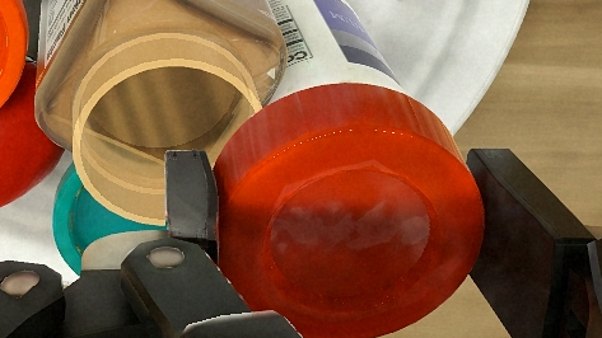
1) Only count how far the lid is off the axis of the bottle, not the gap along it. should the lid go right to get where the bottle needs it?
no
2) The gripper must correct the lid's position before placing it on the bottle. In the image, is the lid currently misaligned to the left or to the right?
To the right
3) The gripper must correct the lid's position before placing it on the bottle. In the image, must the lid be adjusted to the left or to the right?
To the left
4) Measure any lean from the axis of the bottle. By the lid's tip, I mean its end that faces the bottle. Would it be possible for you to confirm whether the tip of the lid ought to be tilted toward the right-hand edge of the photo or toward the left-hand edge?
It ought to be tilted toward the left-hand edge.
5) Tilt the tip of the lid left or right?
Left
